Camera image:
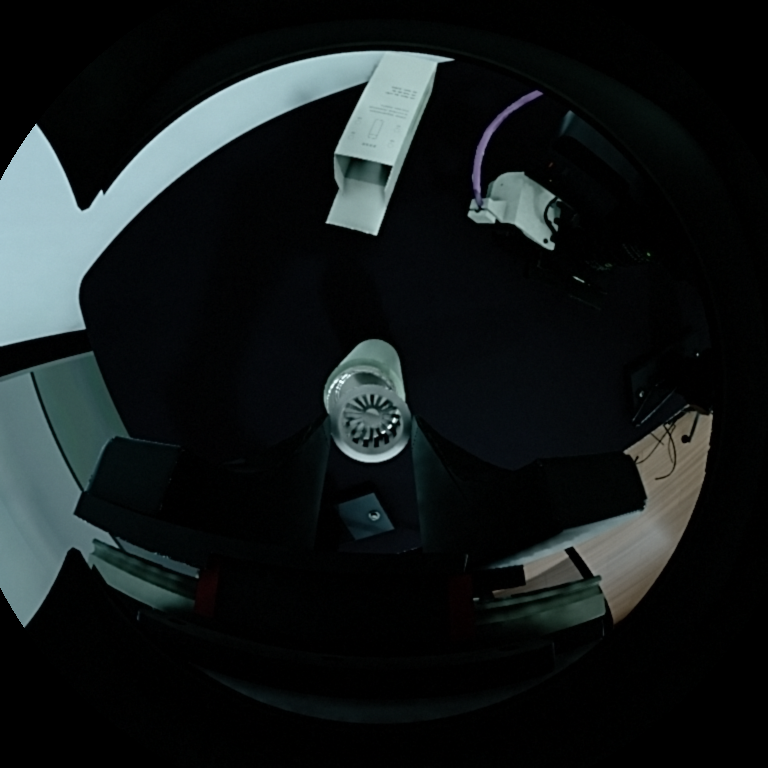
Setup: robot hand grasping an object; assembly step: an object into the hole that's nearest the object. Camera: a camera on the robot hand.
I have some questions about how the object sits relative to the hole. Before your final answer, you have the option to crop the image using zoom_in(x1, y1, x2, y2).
zoom_in(270, 300, 470, 500)
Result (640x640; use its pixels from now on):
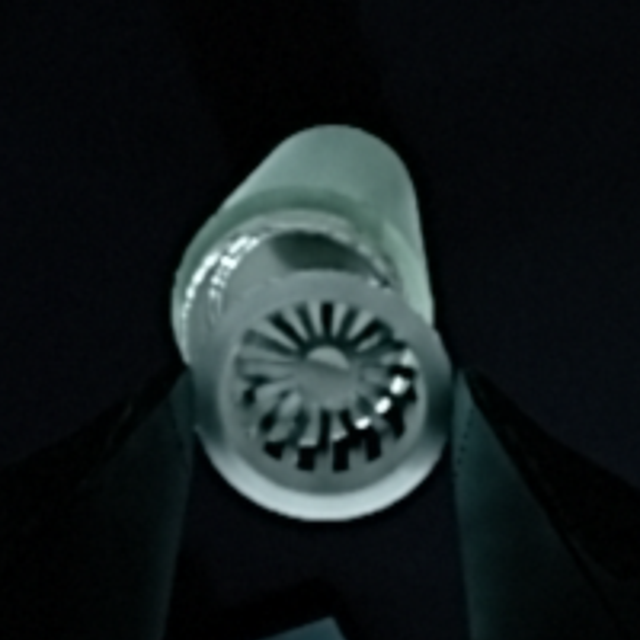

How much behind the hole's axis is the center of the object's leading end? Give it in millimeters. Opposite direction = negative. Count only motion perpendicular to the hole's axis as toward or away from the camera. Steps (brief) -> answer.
Leading end at (326, 367), hole at (293, 338)
Gap along the axis ≈ 36.2 mm
Pushed straight in, it lands at (336, 308)
Its miss has a component of 39.0 px toward the viewer
Scale that way ≈ 4.46 px/mm
Offset = 39.0 / 4.46 = 8.7 mm
Answer: -8.7

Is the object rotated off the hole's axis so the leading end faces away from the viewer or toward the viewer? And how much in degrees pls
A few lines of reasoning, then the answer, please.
If it were straight, the object would be seen about 20° from end-on
It's seen about 19° from end-on
Its tail end leans 20 - 19 = 1° toward the viewer, so its leading end points away from the viewer
Answer: Away, 1°

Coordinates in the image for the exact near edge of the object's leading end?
(346, 284)

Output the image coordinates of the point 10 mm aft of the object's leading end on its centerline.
(323, 386)

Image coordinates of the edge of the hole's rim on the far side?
(270, 437)

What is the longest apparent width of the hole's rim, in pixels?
221 px

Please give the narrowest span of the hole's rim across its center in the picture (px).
208 px

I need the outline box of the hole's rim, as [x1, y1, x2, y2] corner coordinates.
[184, 229, 404, 439]

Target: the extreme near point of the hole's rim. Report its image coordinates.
(319, 232)

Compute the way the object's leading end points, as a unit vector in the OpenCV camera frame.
[0.00, -0.23, 0.97]

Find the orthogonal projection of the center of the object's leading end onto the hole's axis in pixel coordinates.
(274, 401)
